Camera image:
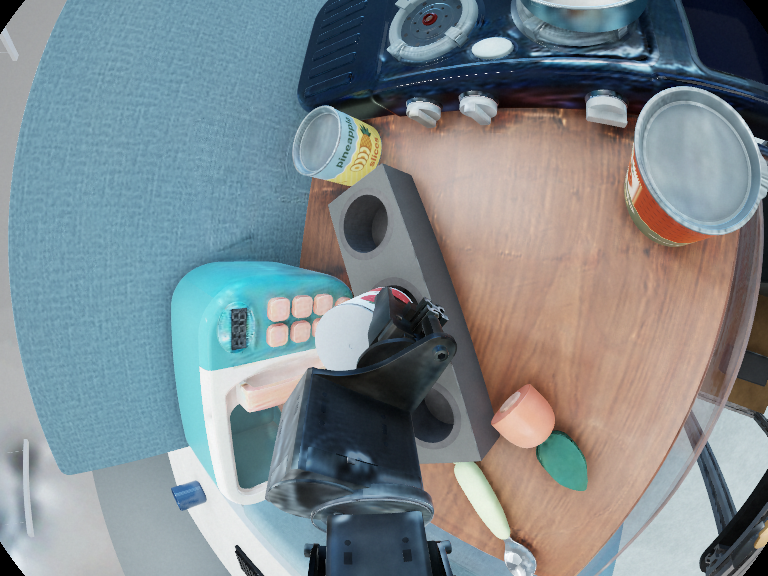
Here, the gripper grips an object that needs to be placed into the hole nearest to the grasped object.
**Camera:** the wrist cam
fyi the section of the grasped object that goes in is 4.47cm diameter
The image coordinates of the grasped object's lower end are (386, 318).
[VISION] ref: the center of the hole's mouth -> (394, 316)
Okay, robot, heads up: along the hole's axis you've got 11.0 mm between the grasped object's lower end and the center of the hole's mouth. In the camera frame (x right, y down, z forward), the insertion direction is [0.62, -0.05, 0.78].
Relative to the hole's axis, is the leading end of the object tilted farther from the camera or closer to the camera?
farther

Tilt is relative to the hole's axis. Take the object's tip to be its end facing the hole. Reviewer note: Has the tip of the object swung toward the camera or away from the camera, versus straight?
The tip has swung 18° away from the camera.

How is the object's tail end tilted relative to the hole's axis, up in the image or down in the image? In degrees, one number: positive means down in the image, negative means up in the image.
10

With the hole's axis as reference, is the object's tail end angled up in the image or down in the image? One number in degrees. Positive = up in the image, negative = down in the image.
-10

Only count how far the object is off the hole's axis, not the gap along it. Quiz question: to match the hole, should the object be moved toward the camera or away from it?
Away from it
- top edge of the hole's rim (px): (387, 285)
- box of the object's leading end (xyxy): [357, 286, 418, 348]
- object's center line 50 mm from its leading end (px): (358, 340)
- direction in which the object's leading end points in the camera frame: [0.32, -0.16, 0.94]
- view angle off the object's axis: 23°
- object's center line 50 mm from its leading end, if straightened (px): (333, 328)
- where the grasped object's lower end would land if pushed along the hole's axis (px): (396, 316)
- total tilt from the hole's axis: 20°
